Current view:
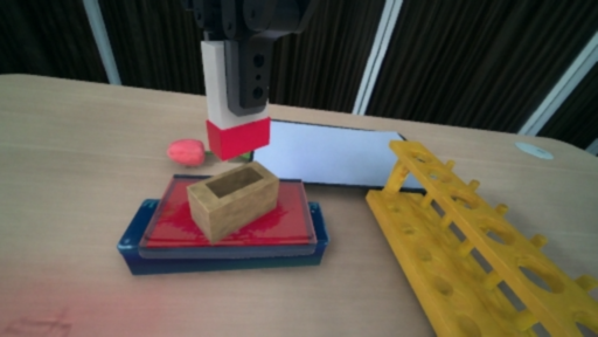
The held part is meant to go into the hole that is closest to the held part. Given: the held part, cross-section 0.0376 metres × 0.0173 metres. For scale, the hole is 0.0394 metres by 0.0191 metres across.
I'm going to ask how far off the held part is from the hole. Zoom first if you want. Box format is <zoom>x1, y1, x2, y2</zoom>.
<zoom>140, 110, 280, 250</zoom>
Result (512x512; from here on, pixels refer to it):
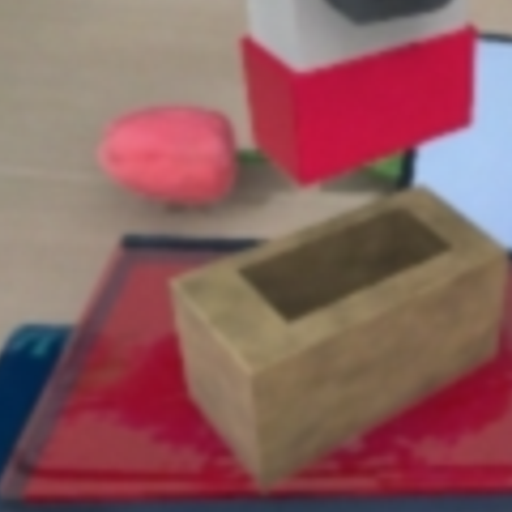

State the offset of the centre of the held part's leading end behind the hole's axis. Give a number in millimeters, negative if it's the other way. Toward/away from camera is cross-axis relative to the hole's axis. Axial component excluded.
2.1

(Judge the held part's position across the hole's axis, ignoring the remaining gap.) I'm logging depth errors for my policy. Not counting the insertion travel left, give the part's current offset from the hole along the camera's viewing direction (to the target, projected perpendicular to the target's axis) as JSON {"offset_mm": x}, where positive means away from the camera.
{"offset_mm": 2.1}

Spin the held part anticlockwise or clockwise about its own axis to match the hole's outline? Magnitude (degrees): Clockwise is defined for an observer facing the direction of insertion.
Anticlockwise, 0.2 degrees

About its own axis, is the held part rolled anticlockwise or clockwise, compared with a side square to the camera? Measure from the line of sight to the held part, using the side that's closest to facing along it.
Anticlockwise
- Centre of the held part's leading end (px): (368, 135)
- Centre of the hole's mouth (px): (350, 258)
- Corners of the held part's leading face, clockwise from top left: (252, 145), (421, 91), (473, 126), (302, 189)
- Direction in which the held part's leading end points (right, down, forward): [-0.12, 0.80, 0.59]
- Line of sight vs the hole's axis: 50.9 degrees
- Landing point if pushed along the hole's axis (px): (368, 252)
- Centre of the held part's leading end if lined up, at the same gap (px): (348, 141)
